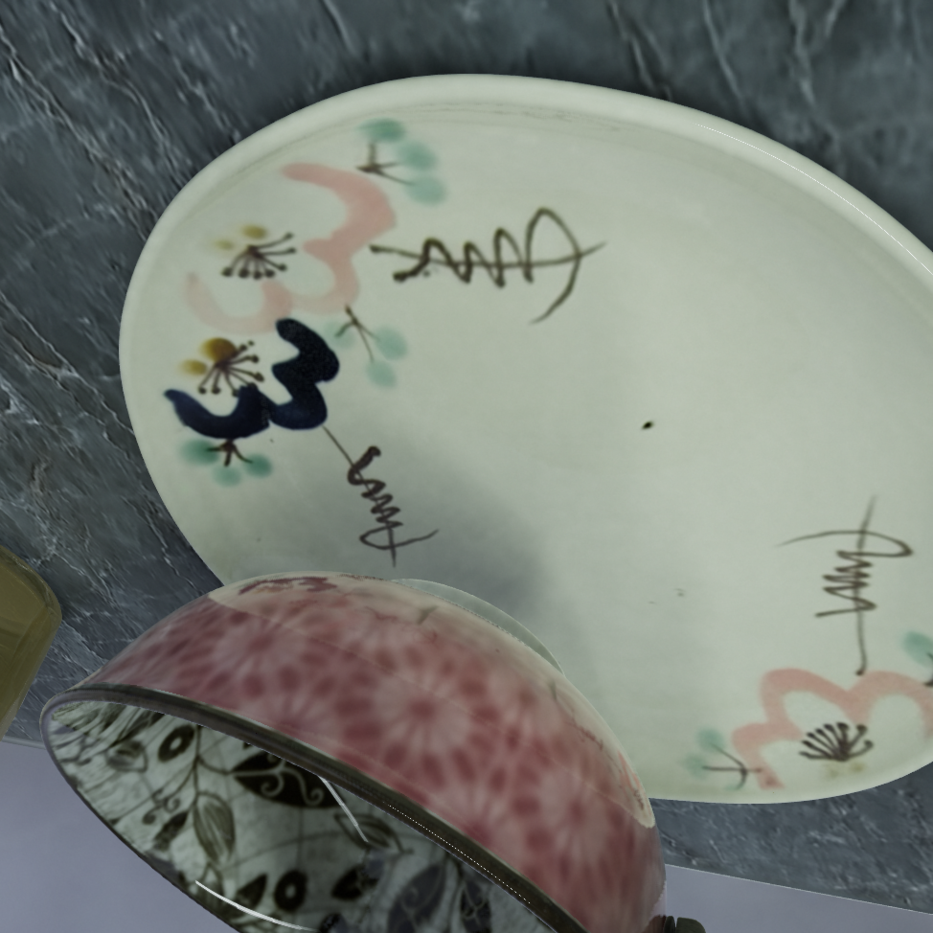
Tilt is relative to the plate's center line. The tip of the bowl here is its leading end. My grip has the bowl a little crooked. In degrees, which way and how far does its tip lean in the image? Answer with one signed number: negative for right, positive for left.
-5°

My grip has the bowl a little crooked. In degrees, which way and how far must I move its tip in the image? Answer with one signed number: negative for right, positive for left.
5°

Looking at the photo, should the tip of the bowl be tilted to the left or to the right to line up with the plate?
To the left.

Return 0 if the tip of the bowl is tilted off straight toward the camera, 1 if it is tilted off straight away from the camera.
0

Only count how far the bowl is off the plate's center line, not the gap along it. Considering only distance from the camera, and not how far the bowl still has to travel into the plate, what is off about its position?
It is too far from the camera

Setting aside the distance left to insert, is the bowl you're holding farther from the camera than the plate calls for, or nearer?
Farther

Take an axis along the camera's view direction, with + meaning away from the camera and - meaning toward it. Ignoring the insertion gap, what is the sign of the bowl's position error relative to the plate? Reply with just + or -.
+

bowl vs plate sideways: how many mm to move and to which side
4 mm, right

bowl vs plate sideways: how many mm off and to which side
4 mm, left
